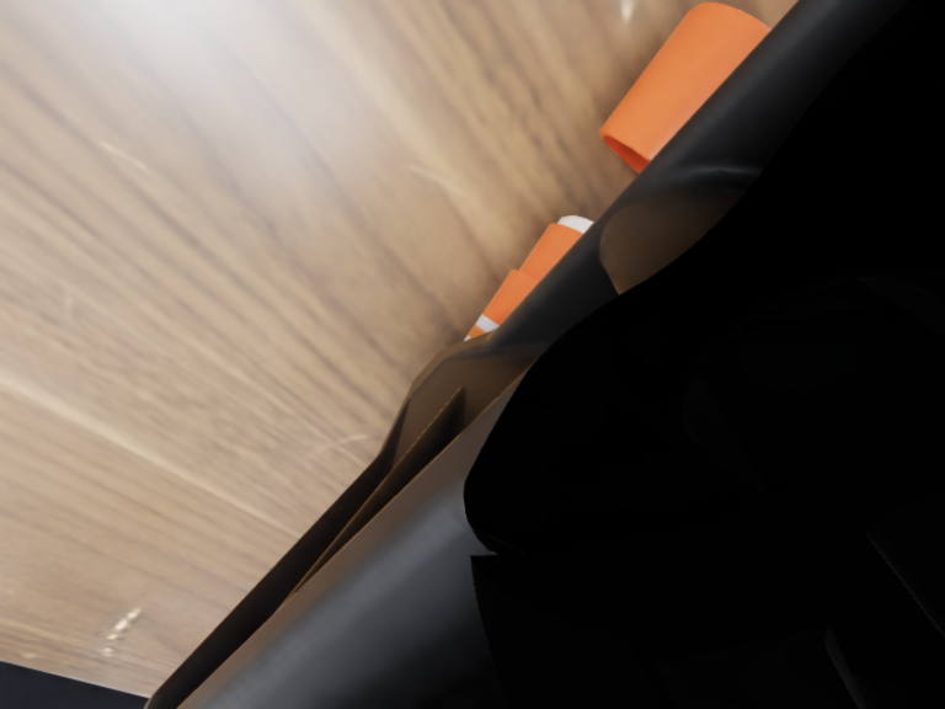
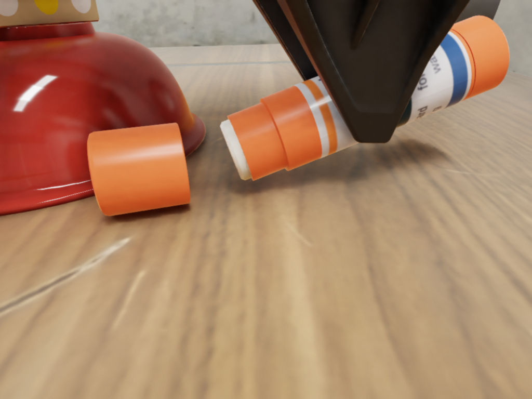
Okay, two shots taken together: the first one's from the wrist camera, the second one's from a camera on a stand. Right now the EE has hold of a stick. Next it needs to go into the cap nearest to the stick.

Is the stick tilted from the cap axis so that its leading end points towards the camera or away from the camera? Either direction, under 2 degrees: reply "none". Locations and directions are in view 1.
away
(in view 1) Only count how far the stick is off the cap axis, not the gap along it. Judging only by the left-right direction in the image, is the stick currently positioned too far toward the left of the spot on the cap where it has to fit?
No
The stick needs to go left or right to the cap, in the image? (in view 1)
Left
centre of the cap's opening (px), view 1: (648,171)
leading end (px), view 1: (603,241)
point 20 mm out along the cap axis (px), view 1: (584,251)
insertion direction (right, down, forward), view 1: [0.58, -0.74, -0.35]
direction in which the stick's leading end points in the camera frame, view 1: [0.56, -0.83, -0.07]
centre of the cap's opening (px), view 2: (183,163)
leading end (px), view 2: (230,152)
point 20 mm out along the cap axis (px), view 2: (243,155)
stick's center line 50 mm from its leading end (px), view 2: (365,99)
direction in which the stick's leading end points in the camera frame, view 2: [-0.93, 0.37, -0.06]
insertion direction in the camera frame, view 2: [-0.95, 0.16, -0.26]
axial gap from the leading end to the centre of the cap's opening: 16 mm
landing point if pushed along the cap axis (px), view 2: (182,159)
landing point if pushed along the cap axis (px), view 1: (655,177)
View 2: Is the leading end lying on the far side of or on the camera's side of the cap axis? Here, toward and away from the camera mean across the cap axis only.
far side
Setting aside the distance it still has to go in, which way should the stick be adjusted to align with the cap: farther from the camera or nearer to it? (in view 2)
Nearer
